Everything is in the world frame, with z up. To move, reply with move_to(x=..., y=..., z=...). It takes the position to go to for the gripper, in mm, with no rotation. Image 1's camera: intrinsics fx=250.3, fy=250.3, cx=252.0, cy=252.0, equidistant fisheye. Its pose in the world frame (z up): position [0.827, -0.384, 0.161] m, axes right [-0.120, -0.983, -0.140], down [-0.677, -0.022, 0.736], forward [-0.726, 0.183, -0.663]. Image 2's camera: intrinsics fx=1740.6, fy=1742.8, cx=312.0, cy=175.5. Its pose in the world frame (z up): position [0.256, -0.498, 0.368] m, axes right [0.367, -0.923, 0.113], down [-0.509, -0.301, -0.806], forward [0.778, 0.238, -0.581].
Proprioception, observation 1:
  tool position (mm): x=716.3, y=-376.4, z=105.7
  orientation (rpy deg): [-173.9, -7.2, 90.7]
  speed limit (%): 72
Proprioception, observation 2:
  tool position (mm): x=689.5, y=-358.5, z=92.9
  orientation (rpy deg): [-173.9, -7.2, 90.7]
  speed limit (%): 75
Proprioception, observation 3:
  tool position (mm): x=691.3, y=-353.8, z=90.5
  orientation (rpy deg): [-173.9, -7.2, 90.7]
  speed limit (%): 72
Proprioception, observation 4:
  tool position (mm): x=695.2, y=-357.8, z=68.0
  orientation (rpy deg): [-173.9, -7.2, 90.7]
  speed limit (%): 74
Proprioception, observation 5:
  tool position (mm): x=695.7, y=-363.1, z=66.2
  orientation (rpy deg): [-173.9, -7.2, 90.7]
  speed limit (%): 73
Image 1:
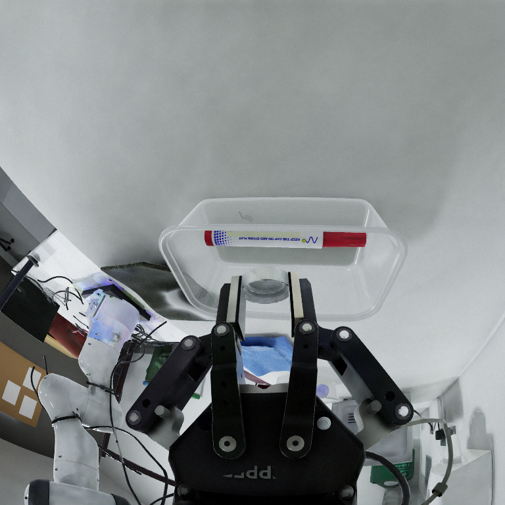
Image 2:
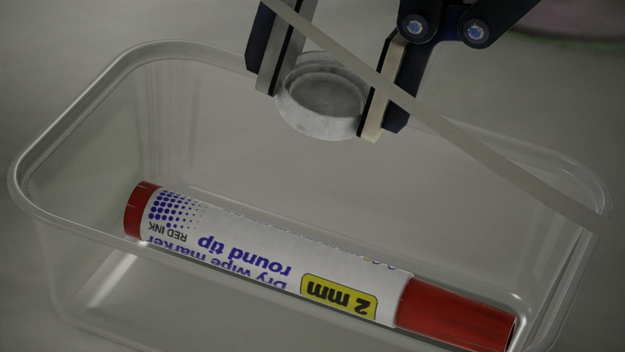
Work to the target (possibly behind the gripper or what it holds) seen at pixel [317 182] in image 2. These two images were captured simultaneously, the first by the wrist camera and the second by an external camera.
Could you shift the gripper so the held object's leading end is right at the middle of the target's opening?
move_to(x=672.5, y=-371.3, z=54.2)

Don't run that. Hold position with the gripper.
move_to(x=695.7, y=-363.1, z=66.2)
